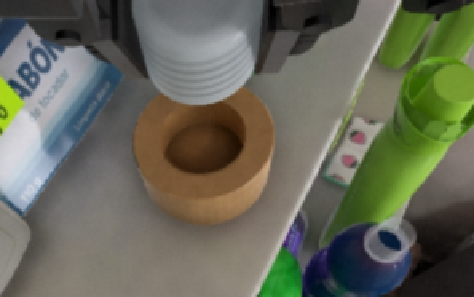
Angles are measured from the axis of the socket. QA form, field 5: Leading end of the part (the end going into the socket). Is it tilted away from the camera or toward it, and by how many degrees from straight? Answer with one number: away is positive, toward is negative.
11.6°
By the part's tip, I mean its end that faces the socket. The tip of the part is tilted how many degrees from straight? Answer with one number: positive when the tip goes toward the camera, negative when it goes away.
-11.6°
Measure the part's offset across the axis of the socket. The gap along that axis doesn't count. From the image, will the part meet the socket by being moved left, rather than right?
Yes
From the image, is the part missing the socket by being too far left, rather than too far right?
No
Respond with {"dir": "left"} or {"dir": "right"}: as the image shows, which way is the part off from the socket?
{"dir": "right"}
